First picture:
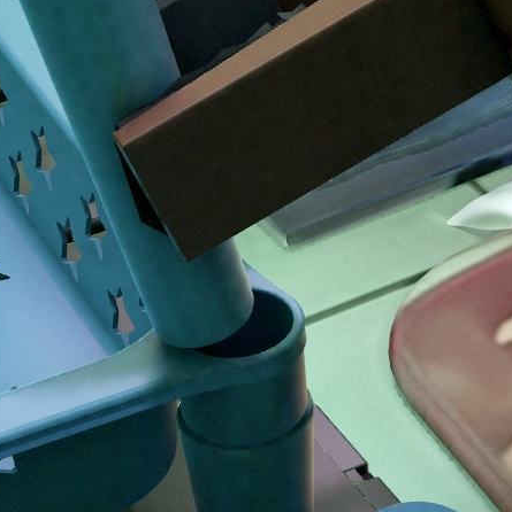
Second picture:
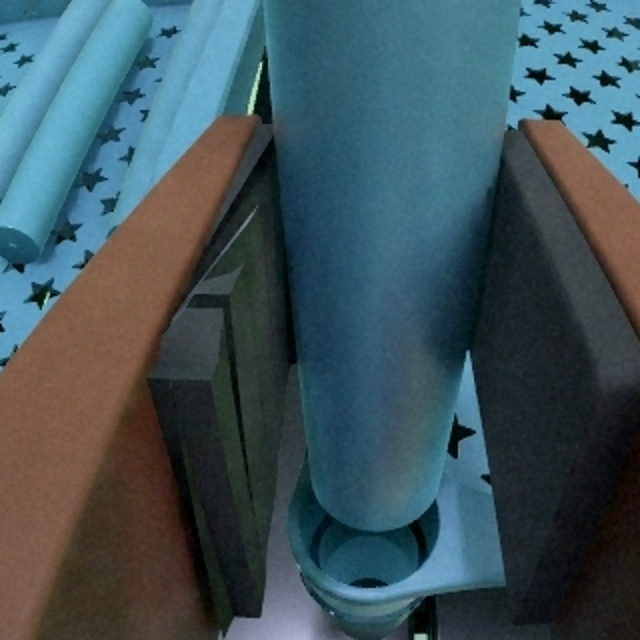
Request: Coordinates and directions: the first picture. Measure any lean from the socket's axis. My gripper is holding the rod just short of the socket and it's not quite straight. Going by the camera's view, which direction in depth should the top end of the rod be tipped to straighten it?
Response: Away from the camera
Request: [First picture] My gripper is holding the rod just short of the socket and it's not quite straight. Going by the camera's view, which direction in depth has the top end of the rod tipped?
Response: Toward the camera
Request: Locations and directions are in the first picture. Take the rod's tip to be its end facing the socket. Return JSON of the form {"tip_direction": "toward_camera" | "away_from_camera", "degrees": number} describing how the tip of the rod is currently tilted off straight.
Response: {"tip_direction": "away_from_camera", "degrees": 3.4}
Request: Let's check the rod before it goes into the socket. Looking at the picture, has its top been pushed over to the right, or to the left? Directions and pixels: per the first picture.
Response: Left
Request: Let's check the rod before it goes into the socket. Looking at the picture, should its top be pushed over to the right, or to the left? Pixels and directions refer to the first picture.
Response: Right
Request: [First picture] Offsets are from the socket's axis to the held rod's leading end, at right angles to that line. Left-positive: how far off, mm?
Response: 5.0 mm
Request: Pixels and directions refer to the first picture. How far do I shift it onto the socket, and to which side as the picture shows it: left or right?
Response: 5.0 mm to the right
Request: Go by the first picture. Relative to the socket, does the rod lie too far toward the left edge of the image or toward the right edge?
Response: It lies too far toward the left edge.
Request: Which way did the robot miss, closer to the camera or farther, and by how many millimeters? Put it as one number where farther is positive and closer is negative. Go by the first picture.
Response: -1.1 mm
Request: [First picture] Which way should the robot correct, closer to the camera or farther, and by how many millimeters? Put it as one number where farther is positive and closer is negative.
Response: +1.1 mm
